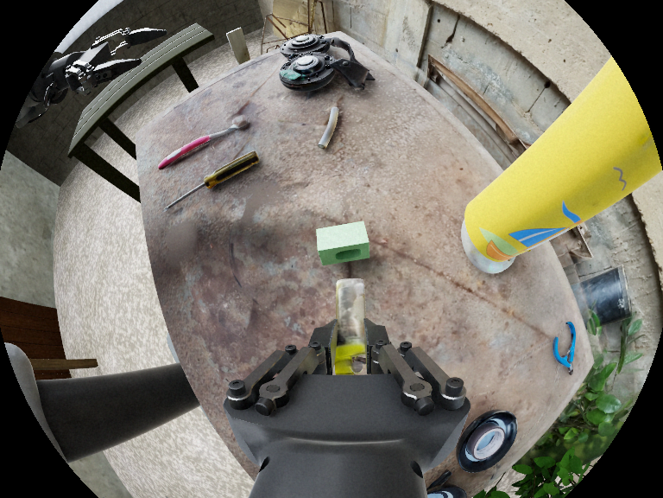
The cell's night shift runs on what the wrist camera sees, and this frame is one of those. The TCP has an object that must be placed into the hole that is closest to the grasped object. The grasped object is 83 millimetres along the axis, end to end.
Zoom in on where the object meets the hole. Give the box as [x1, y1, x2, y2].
[260, 210, 420, 370]
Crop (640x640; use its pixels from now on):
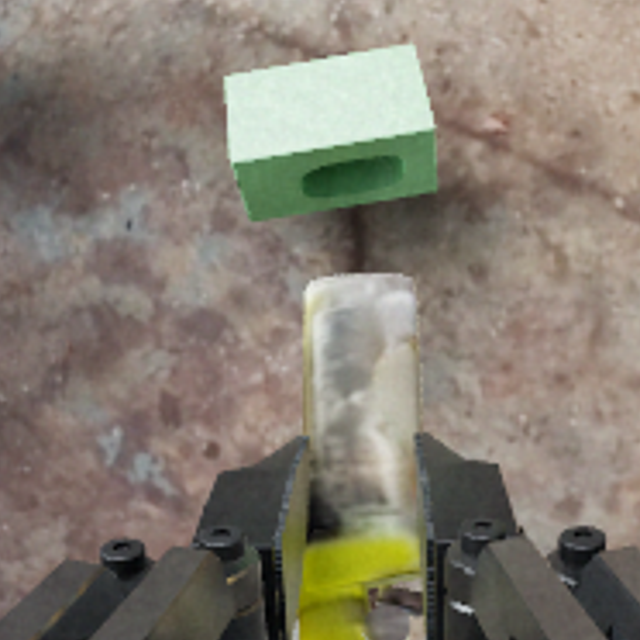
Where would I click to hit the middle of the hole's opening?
(353,177)
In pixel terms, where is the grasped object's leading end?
(359,286)
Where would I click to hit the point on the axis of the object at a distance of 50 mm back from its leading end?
(364,496)
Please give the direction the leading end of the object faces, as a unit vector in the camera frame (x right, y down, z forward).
[0.02, -0.71, 0.70]
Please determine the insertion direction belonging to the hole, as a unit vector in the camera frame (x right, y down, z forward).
[-0.08, -0.76, 0.65]
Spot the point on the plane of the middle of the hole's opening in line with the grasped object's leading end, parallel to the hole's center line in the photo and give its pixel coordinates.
(342,179)
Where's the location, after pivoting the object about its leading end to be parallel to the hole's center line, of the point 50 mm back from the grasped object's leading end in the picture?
(391,501)
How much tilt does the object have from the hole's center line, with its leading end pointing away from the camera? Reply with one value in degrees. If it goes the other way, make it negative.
+5
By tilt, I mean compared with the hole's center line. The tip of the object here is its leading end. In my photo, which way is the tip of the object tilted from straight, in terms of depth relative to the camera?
Away from the camera
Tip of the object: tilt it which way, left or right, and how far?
6° to the left
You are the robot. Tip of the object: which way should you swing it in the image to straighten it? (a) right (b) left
b
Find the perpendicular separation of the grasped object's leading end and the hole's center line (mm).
2.5 mm
